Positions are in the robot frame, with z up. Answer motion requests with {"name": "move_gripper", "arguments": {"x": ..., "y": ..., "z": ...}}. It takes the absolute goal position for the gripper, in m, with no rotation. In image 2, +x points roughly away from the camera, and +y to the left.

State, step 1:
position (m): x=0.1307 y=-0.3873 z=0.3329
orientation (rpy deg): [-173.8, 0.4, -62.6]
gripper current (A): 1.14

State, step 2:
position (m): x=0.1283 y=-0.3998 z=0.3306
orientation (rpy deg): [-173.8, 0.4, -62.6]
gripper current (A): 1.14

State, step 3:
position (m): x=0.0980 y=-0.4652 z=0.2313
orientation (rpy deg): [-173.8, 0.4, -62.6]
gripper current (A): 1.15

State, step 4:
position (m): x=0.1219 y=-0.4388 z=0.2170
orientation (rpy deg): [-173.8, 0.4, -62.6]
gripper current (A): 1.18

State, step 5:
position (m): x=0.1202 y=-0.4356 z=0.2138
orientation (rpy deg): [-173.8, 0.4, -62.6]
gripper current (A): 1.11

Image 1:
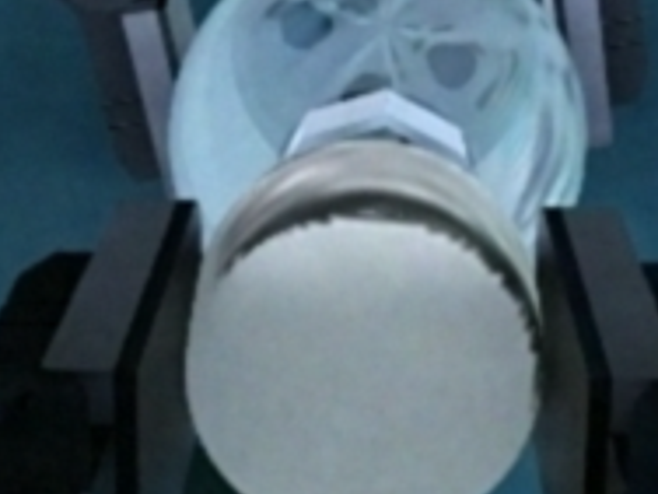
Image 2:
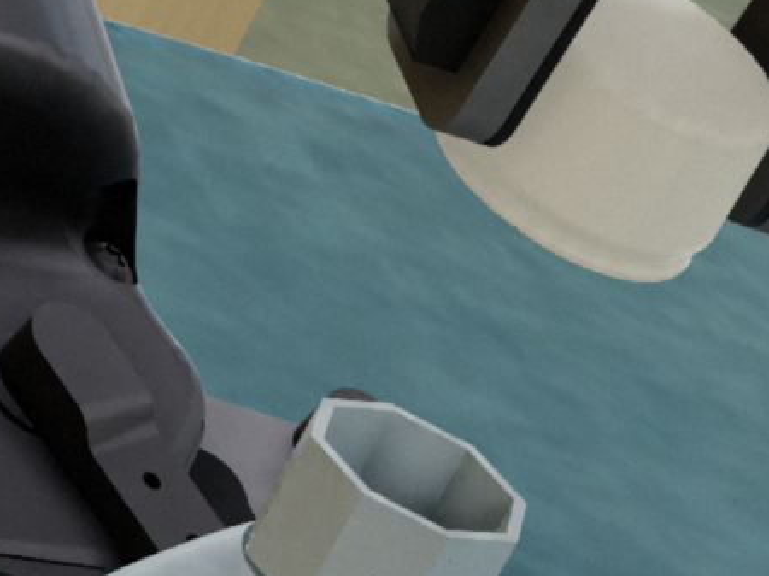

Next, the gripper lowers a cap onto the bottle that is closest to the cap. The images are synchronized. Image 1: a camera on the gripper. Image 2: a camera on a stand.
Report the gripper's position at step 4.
x=0.1219 y=-0.4388 z=0.2170
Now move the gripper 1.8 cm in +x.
{"name": "move_gripper", "arguments": {"x": 0.1382, "y": -0.4356, "z": 0.2138}}
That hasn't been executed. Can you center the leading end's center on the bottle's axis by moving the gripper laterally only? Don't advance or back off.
{"name": "move_gripper", "arguments": {"x": 0.1180, "y": -0.4370, "z": 0.2138}}
